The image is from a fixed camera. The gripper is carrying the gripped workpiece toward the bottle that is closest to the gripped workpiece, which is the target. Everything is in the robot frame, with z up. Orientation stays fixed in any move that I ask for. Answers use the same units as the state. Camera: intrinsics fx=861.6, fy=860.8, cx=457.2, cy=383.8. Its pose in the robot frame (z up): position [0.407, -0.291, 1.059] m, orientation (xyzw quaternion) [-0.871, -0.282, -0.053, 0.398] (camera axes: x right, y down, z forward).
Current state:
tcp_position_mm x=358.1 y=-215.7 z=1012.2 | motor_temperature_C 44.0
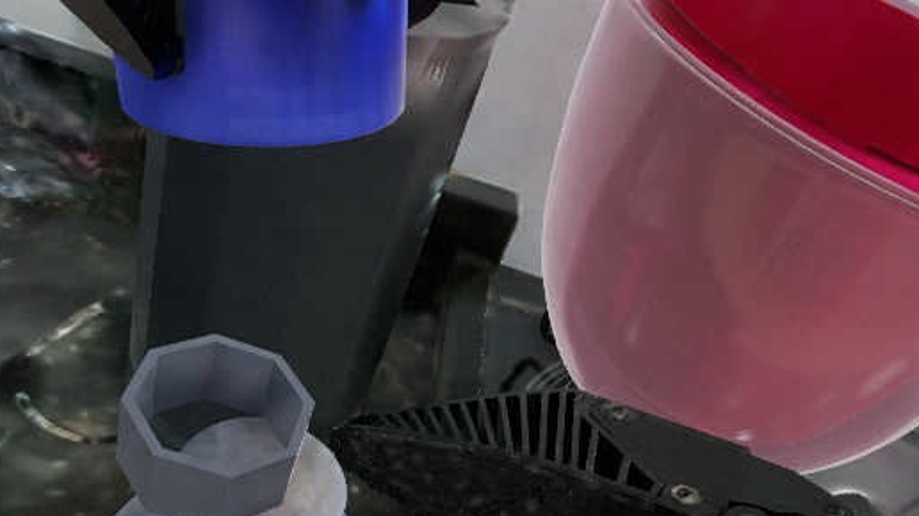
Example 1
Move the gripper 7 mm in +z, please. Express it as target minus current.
x=0.0 y=0.0 z=7.0
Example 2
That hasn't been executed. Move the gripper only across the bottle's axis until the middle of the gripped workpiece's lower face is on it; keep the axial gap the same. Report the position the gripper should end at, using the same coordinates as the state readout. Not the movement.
x=364.6 y=-223.4 z=1012.2
